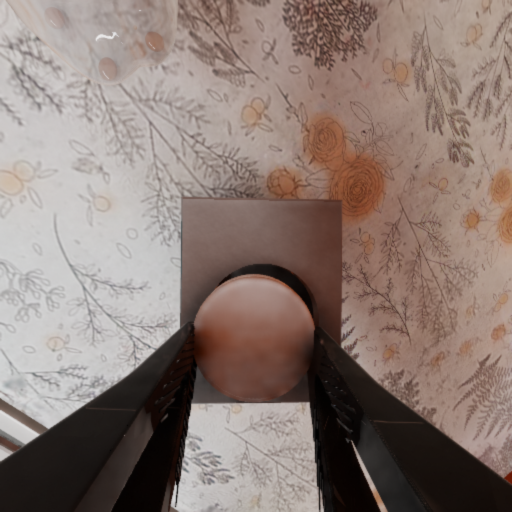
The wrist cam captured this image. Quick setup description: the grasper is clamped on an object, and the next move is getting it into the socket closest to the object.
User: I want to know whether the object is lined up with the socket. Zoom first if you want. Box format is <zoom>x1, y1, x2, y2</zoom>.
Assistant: <zoom>160, 190, 390, 420</zoom>
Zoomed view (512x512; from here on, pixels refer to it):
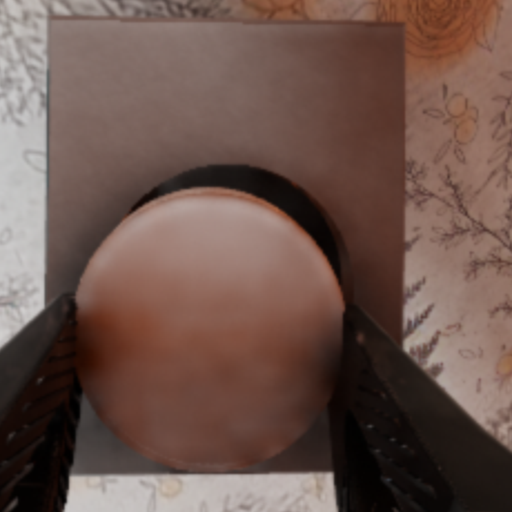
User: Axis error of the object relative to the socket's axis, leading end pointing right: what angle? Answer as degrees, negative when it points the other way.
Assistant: 2
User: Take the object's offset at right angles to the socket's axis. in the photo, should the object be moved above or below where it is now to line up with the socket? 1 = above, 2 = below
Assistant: 1
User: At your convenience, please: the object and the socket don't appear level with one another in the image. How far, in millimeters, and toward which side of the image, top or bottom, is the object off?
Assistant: Toward the bottom, 2.3 mm
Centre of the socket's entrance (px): [228, 291]
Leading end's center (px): [208, 311]
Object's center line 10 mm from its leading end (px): [209, 325]
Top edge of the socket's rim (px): [228, 163]
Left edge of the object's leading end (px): [83, 312]
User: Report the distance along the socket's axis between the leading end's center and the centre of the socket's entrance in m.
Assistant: Hard to tell from nearly end-on: probably 0.0020 to 0.0140 m. A side view would help.
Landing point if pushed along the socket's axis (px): [207, 305]
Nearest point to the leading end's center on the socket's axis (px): [230, 297]
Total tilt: 3 degrees
